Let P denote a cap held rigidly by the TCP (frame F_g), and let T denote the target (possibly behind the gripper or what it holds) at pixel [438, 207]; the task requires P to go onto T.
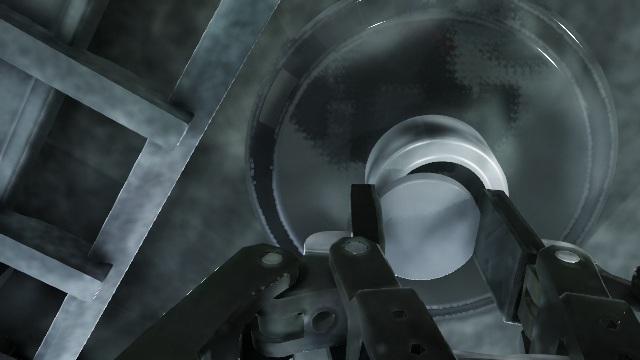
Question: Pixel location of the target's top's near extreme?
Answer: [426, 160]
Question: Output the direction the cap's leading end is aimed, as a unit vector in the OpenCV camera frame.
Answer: [0.02, -0.42, 0.91]
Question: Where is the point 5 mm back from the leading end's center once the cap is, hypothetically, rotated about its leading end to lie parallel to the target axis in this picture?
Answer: [422, 230]
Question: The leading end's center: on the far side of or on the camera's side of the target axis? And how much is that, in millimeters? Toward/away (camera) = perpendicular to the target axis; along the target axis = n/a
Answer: 0.0 mm
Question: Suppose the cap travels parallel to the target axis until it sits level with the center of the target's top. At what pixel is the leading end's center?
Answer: [418, 212]
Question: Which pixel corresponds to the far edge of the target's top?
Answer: [450, 250]
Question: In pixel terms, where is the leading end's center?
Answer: [421, 223]
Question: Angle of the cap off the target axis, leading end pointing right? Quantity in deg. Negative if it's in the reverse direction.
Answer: -2
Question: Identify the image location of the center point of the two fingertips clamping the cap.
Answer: [422, 216]
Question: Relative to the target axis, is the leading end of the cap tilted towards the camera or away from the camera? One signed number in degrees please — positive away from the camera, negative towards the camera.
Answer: -3
